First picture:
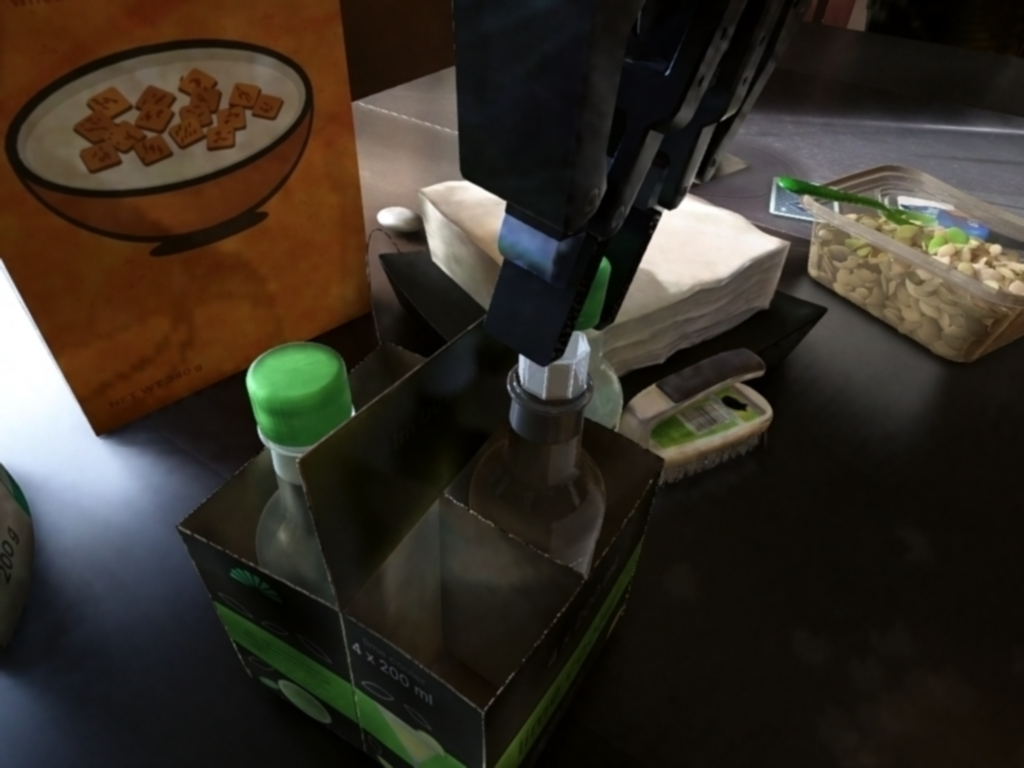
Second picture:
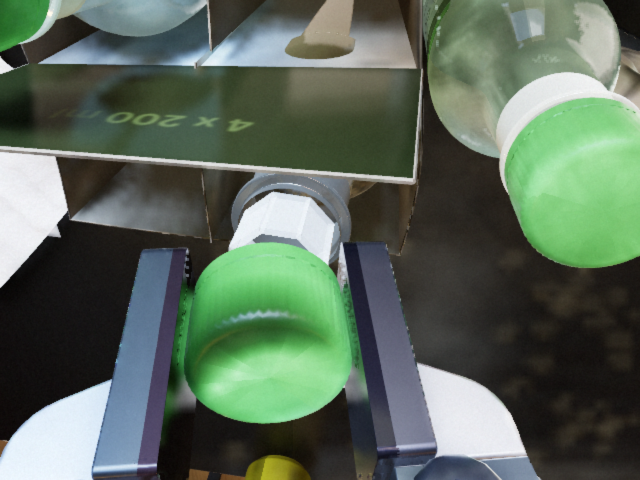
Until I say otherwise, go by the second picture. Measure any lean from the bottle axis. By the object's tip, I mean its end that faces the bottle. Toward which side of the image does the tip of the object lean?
Left
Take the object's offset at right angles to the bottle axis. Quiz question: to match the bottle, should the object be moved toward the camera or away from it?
Away from it
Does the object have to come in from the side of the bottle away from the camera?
No
